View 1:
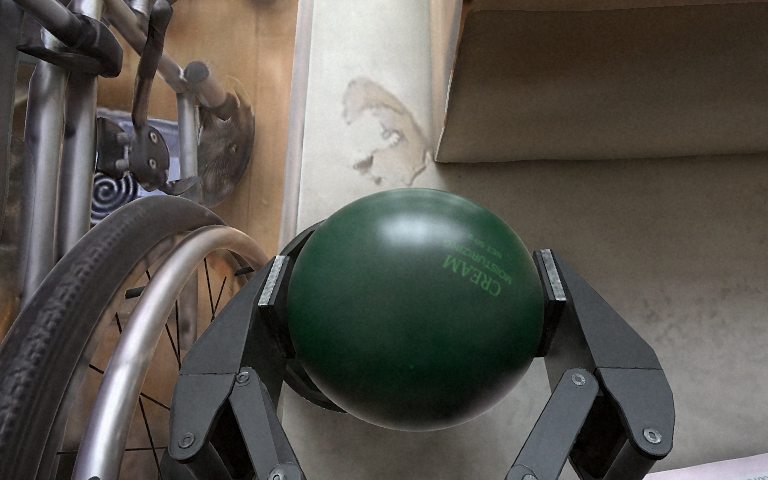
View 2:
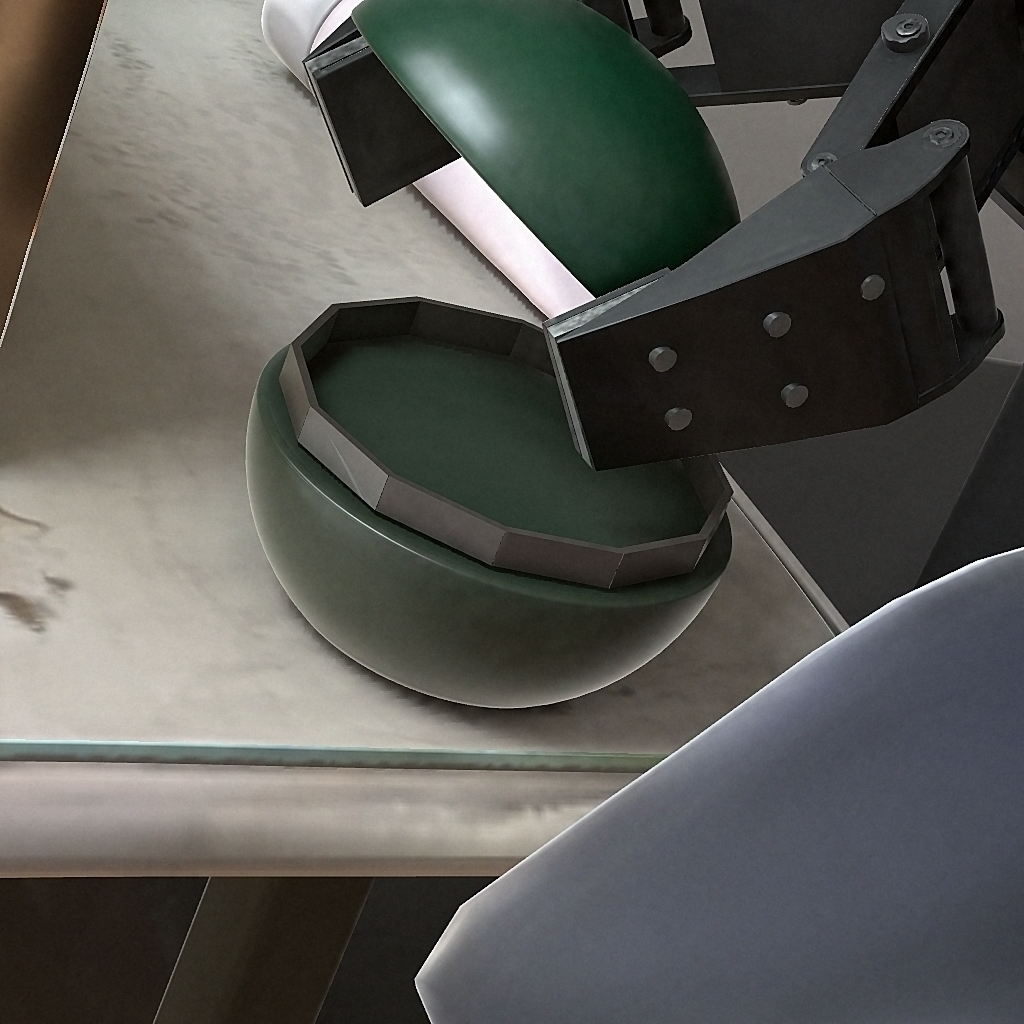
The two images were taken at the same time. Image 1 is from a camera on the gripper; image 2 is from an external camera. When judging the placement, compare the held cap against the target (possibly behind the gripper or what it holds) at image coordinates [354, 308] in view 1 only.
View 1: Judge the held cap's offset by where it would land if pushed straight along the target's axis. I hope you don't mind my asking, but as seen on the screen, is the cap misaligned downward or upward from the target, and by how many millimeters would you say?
Downward, 1.6 mm
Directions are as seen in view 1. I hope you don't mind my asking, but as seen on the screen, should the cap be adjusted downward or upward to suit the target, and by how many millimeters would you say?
Upward, 1.6 mm
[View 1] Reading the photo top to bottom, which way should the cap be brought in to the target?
Toward the top
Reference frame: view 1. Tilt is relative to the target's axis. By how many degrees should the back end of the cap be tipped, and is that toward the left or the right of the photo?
2°, toward the right.
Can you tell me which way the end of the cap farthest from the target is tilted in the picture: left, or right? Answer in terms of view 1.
Left
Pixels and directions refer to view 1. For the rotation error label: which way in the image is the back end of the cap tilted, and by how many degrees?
Left, 2°
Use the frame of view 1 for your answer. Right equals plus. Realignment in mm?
-20.9 mm
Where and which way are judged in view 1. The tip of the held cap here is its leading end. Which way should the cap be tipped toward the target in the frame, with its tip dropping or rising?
dropping
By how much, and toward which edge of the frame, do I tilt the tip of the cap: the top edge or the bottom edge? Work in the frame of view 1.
31° toward the bottom edge
